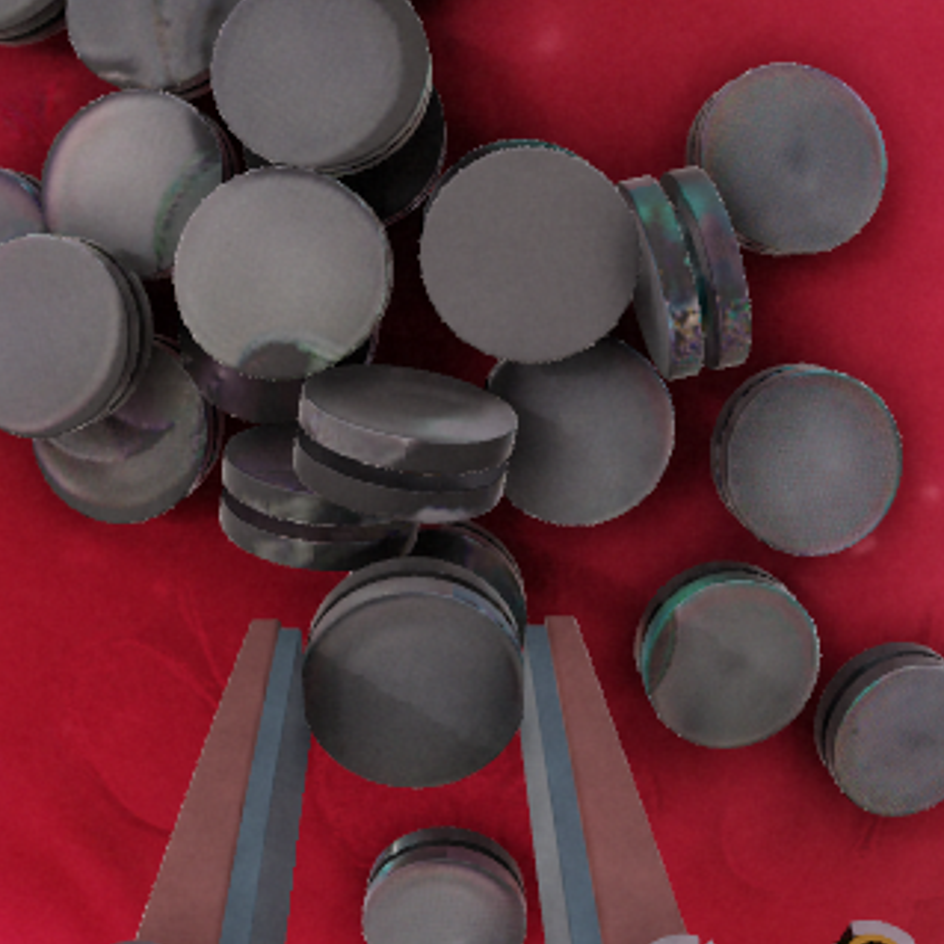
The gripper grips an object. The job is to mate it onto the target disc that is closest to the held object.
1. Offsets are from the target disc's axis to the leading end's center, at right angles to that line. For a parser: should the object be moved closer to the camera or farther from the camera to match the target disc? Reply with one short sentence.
It should be moved farther from the camera.

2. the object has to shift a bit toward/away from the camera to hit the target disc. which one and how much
away, 1.3 mm

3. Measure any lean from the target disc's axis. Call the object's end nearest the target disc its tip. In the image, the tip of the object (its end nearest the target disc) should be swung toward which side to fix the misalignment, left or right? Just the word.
right

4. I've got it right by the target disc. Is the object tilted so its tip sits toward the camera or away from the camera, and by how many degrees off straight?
Tip toward the camera, 6.4°

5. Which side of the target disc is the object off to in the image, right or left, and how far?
Left, 2.3 mm

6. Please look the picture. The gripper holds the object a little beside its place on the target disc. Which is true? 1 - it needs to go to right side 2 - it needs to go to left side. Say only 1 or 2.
1

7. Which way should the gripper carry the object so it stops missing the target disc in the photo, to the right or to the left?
It should carry it to the right.
